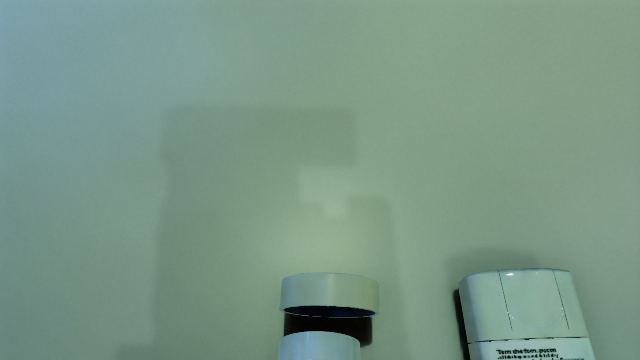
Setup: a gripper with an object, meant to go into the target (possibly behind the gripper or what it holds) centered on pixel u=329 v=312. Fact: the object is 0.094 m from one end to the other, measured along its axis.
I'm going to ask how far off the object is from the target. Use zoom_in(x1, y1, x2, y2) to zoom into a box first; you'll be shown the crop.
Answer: zoom_in(190, 140, 410, 360)
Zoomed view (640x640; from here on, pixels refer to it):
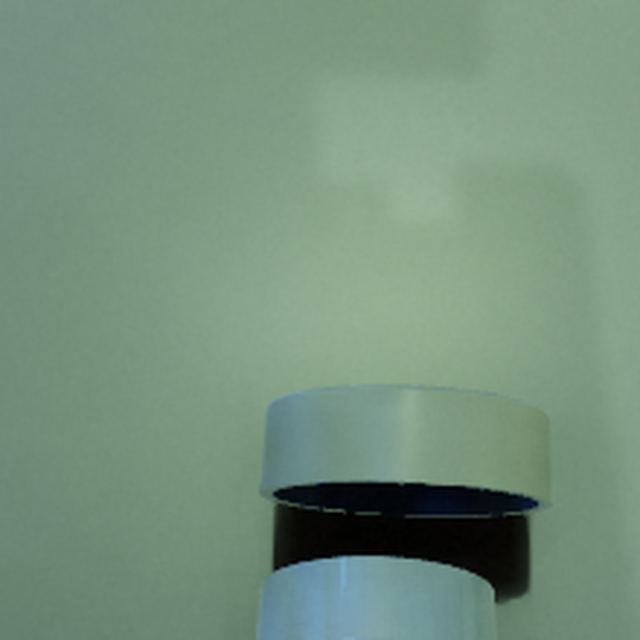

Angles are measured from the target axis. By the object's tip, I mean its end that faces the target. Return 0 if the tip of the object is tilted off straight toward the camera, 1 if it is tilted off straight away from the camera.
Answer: 1

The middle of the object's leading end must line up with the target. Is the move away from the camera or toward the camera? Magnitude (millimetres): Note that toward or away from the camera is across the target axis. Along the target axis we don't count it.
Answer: Unclear from this view: probably between 9 mm toward and 6 mm away. A closer look or another angle would help.
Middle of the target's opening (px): [405, 500]
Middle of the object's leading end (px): [377, 593]
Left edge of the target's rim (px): [271, 495]
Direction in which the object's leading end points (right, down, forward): [0.02, -0.79, 0.61]
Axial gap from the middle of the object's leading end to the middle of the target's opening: 12 mm
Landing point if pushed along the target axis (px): [380, 501]
